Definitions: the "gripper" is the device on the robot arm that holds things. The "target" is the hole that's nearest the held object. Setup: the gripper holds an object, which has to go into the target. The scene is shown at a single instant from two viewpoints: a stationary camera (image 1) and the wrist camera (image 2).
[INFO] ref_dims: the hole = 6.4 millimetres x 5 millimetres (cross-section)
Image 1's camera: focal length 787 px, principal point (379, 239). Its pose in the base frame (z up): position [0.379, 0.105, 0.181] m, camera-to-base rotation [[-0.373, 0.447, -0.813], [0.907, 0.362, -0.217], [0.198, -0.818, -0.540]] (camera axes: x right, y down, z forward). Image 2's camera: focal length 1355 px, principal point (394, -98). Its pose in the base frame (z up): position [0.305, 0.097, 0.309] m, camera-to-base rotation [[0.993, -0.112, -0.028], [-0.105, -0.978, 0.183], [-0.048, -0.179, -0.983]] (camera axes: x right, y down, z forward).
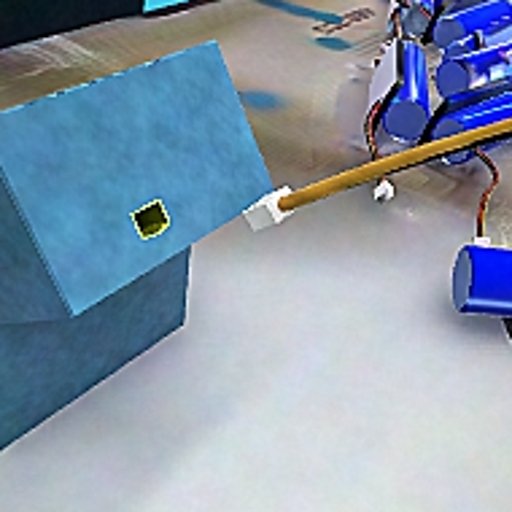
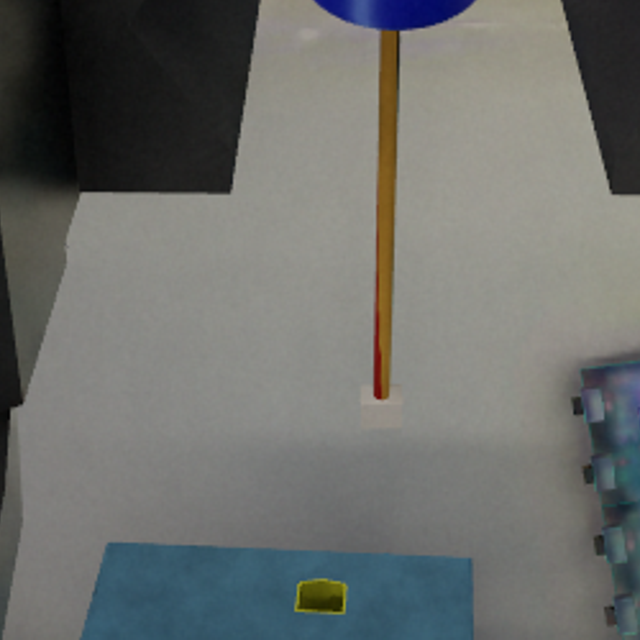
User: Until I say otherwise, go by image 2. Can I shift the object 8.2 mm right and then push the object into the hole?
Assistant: No. That move goes the wrong way. Swing the object's tail end 13 degrees farther from the camera, pivoting on its leading end. Roll it 5 degrees clockwise, as seen from its tail end. Shift the object 8.2 mm left. Then slide it straight in.
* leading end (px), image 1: (260, 214)
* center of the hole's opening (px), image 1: (151, 220)
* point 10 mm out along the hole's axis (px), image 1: (188, 213)
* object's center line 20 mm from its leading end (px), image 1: (352, 164)
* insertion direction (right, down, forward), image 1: [-0.80, 0.11, 0.59]
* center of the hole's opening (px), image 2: (321, 595)
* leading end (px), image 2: (380, 417)
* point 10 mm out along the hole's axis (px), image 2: (321, 546)
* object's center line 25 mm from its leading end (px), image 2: (384, 303)
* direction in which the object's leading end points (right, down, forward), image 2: [-0.02, 0.79, 0.61]
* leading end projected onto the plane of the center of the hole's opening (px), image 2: (377, 597)
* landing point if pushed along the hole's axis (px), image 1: (117, 239)
